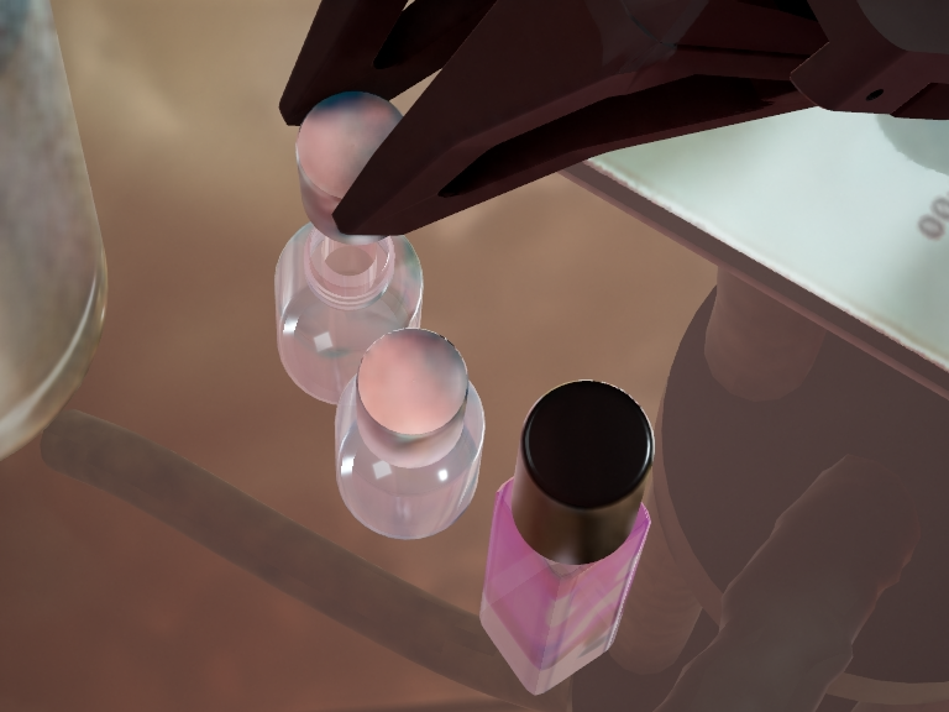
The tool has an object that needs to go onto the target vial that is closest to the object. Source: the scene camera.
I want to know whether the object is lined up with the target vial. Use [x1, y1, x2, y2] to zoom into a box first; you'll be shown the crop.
[260, 120, 500, 360]
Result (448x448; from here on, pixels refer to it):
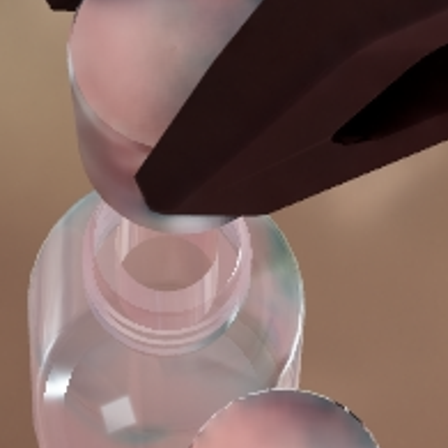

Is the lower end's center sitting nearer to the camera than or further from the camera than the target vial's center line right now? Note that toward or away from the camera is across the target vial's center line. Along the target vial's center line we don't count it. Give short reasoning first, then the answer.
Lower end at [182, 133], target vial at [167, 242]
Gap along the axis ≈ 19.4 mm
Pushed straight on, it lands at [180, 206]
Its miss has a component of 35.9 px further from the camera
Scale that way ≈ 11.74 px/mm
Offset = 35.9 / 11.74 = 3.1 mm
Answer: further

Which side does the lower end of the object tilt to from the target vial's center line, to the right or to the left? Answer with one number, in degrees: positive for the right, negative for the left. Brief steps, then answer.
Lower end at [182, 133]
20 mm back along its center line: [177, 54]
If it were straight, that would be at [183, 53]
The difference has a component of 6.2 px to the left
At about 13.06 px/mm, that's 6.2 / 13.06 = 0.5 mm
Its tail end leans asin(0.5 / 20) = 1° that way, so its lower end points to the right
Answer: 1

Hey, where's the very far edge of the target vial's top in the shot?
[168, 169]

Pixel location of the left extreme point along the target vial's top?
[91, 240]

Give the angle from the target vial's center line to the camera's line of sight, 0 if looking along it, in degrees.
17 degrees

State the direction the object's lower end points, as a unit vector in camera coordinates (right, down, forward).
[-0.01, 0.26, 0.97]
